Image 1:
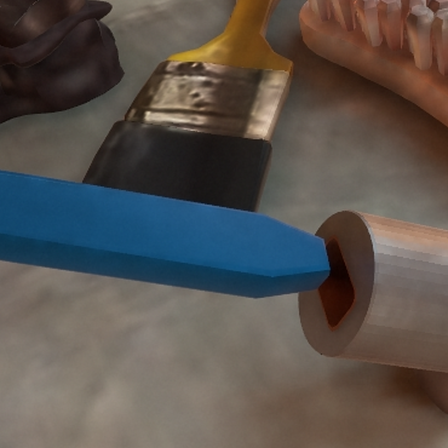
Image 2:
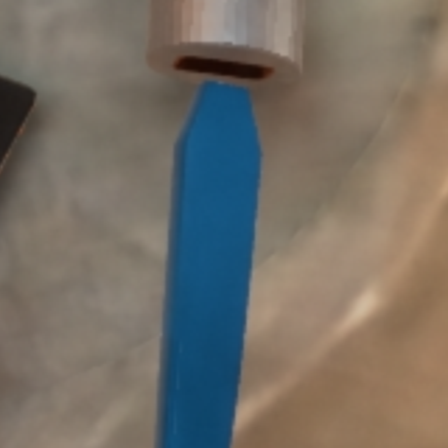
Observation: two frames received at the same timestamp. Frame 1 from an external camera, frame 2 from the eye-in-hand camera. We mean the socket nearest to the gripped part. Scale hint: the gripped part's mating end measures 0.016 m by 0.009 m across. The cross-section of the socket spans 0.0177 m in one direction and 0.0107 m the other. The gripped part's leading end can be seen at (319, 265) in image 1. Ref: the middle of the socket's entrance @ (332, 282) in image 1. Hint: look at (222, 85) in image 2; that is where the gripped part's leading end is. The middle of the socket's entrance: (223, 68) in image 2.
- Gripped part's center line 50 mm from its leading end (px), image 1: (69, 226)
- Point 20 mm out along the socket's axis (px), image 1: (243, 266)
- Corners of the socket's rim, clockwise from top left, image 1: (334, 233), (357, 298), (331, 332), (311, 267)
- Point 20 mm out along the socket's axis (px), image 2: (217, 165)
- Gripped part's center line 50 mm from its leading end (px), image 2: (203, 340)
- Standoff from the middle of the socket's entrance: 5 mm
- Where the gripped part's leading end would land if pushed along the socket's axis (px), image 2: (223, 63)
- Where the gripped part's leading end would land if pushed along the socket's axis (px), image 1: (340, 268)

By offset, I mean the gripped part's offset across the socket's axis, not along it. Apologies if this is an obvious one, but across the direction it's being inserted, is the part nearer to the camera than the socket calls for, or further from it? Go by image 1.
nearer

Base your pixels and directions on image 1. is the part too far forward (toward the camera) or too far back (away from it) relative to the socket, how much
too far forward, 2 mm

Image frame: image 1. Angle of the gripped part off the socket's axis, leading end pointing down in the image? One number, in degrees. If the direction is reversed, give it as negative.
-1.1

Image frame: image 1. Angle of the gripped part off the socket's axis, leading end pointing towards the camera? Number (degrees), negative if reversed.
0.8

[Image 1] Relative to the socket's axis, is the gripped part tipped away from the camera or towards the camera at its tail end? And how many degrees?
Away, 0.8°

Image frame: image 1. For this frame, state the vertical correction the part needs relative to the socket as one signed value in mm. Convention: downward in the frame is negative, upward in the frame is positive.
-3 mm

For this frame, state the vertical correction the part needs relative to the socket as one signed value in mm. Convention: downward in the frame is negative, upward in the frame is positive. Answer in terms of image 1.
-3 mm

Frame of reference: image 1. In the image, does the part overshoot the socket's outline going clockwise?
Yes.

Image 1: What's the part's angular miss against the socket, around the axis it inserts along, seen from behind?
8.4 degrees clockwise
